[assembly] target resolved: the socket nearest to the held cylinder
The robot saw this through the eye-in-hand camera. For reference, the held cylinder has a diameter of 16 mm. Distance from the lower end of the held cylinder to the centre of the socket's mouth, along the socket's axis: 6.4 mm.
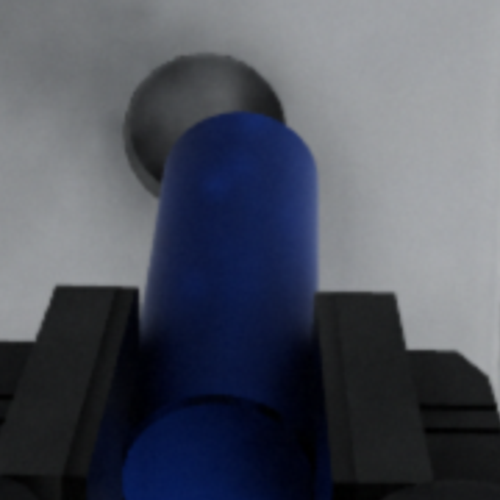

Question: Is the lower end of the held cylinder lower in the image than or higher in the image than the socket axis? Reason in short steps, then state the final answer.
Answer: Leading end at [240, 178], socket at [204, 133]
Gap along the axis ≈ 6.4 mm
Pushed straight in, it lands at [241, 167]
Its miss has a component of 33.8 px down in the image
Scale that way ≈ 9.24 px/mm
Offset = 33.8 / 9.24 = 3.7 mm
=> lower
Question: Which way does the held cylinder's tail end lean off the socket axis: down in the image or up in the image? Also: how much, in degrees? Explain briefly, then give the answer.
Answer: Leading end at [240, 178]
30 mm back along its center line: [228, 344]
If it were straight, that would be at [237, 246]
The difference has a component of 102.8 px down in the image
At about 11.2 px/mm, that's 102.8 / 11.2 = 9.2 mm
Its tail end leans asin(9.2 / 30) = 18° that way, so its leading end points up in the image
=> down, 18°
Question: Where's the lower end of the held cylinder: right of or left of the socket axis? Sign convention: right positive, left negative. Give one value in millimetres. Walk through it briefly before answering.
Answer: Leading end at [240, 178], socket at [204, 133]
Gap along the axis ≈ 6.4 mm
Pushed straight in, it lands at [241, 167]
Its miss has a component of 37.0 px right
Scale that way ≈ 9.35 px/mm
Offset = 37.0 / 9.35 = 4.0 mm
=> 4.0
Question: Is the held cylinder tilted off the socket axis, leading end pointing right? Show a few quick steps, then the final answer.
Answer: Leading end at [240, 178]
30 mm back along its center line: [228, 344]
If it were straight, that would be at [237, 246]
The difference has a component of 9.8 px left
At about 11.42 px/mm, that's 9.8 / 11.42 = 0.9 mm
Its tail end leans asin(0.9 / 30) = 2° that way, so its leading end points right
=> yes
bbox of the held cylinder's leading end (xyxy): [163, 109, 318, 245]
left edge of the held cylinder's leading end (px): [163, 178]
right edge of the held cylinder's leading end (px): [318, 179]
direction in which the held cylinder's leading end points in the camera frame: [0.01, -0.39, 0.92]
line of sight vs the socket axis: 10°
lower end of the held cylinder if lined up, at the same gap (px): [202, 144]
